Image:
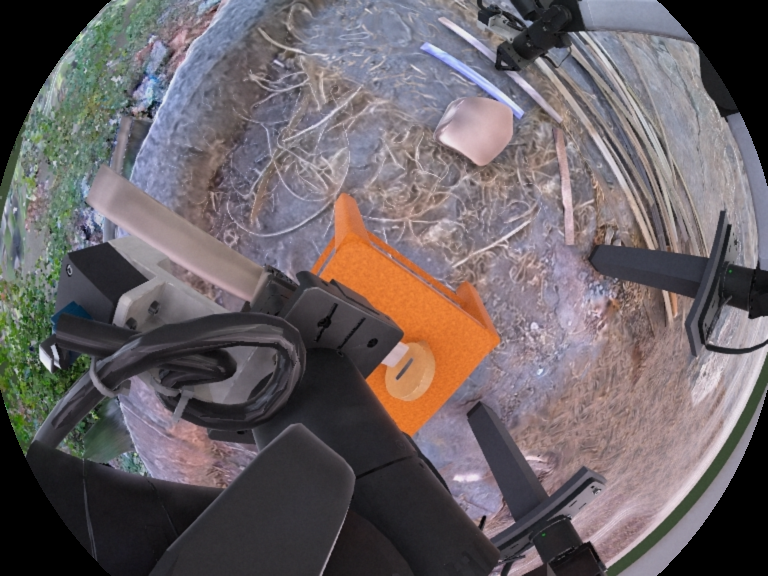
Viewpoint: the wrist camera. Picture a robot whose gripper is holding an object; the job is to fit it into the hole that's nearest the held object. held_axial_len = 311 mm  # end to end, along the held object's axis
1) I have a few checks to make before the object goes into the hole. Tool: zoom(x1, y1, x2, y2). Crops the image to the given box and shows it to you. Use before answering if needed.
zoom(340, 320, 440, 420)
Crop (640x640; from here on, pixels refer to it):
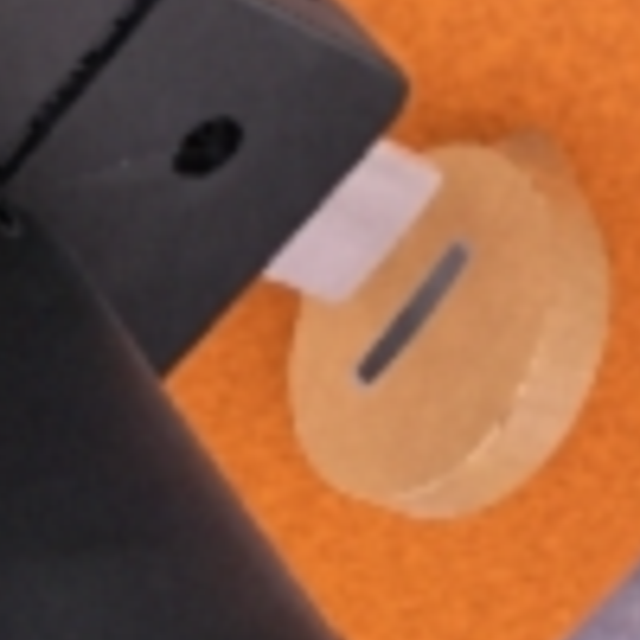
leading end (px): (387, 237)
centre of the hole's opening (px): (412, 317)
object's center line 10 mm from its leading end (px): (348, 219)
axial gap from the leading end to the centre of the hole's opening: 16 mm
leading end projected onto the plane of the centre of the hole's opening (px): (453, 266)
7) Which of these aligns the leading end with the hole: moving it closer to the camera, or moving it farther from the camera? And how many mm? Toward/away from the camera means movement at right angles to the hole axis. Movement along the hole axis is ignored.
farther, 5 mm
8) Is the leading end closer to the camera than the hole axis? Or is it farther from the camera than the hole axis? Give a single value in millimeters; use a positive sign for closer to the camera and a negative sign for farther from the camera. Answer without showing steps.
5
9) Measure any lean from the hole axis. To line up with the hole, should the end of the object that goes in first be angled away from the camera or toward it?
toward
